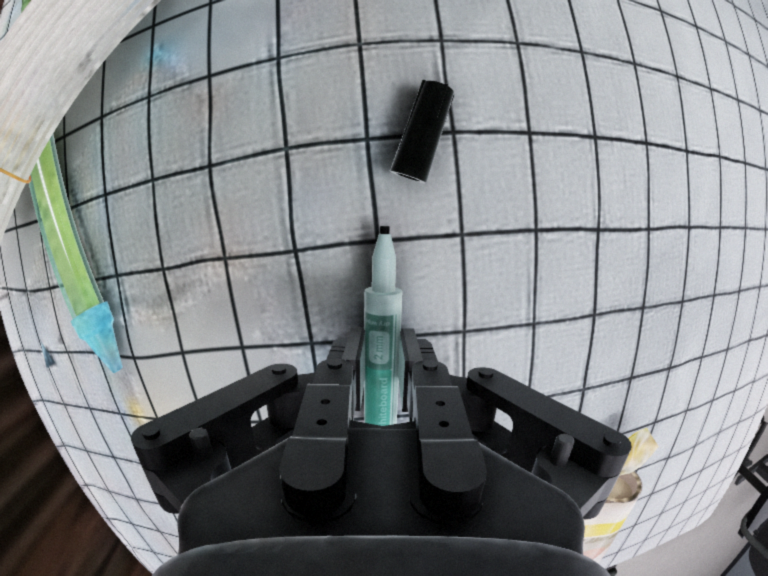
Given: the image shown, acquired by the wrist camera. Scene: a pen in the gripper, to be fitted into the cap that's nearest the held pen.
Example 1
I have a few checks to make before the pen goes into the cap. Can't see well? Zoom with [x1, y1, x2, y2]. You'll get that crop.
[310, 160, 490, 340]
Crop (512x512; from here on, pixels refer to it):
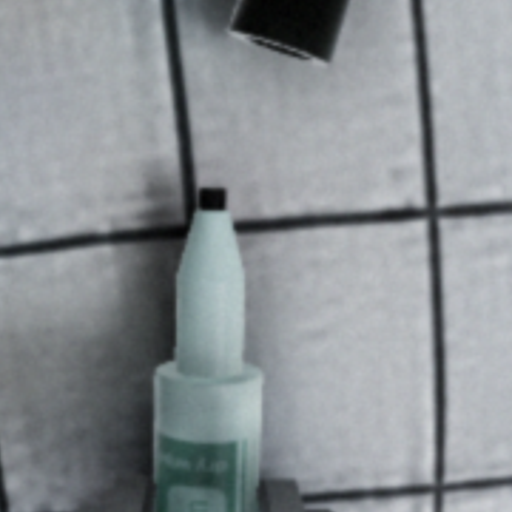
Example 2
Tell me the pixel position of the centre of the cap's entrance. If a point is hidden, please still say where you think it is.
(279, 49)
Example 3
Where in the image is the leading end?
(213, 188)
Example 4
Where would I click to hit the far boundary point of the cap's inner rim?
(277, 51)
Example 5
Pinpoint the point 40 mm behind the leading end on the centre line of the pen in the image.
(207, 450)
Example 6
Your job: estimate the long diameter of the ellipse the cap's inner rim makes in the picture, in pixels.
71 px
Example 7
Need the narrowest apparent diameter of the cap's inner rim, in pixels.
6 px
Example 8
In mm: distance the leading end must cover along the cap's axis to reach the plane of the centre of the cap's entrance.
22.3 mm
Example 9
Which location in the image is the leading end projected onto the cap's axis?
(230, 194)
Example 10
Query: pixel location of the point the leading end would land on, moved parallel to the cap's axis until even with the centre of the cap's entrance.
(261, 43)
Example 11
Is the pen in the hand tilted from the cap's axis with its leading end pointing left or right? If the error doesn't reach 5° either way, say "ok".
left
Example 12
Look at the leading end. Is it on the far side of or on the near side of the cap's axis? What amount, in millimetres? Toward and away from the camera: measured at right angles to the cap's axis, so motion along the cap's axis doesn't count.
Can't tell exactly from this view: probably between 10.0 mm to the near side and 10.0 mm to the far side. A closer look or another angle would help.
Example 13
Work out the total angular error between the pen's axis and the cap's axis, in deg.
16.9°
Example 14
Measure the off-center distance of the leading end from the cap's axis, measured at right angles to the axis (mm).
2.7 mm
